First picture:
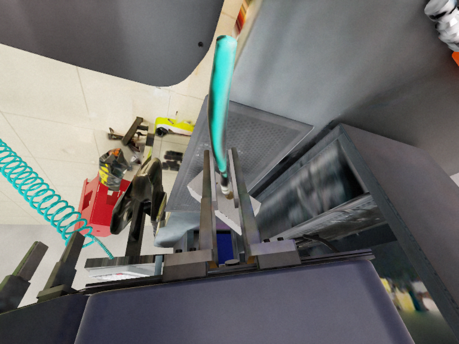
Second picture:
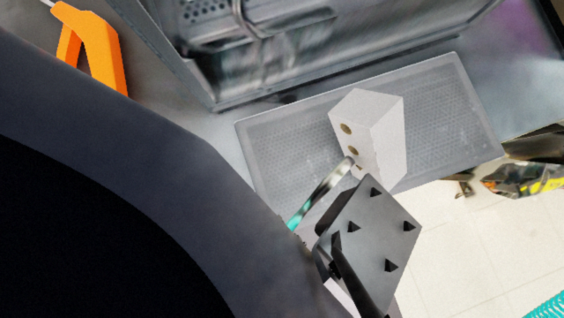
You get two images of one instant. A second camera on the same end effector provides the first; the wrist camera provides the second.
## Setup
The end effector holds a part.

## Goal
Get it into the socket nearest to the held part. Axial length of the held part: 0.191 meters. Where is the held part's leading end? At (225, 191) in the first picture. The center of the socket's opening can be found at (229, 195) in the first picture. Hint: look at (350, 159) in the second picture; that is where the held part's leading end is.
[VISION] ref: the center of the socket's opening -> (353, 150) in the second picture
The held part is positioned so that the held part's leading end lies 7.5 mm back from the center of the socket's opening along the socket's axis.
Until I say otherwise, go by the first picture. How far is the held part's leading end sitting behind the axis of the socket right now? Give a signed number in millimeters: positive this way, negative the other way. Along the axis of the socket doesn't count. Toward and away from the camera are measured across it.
2.2
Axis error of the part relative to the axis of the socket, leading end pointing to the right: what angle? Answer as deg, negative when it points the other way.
-1
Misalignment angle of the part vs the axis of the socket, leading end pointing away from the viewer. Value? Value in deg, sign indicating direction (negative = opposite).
8
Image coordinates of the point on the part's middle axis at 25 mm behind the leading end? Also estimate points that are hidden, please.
(225, 185)
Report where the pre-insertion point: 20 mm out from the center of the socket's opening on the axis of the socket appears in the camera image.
(229, 188)
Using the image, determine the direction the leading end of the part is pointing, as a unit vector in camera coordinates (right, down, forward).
[-0.01, 0.42, 0.91]
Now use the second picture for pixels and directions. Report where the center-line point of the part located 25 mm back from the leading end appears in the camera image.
(333, 177)
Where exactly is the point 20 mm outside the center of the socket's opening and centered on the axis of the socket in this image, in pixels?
(338, 164)
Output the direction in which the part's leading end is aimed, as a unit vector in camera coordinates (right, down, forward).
[0.72, -0.64, 0.24]
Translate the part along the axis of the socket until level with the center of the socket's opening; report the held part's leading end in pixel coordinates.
(355, 154)
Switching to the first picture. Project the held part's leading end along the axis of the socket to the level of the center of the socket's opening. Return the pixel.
(226, 194)
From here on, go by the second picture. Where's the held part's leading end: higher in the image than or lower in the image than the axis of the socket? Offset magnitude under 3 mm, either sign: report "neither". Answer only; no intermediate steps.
lower
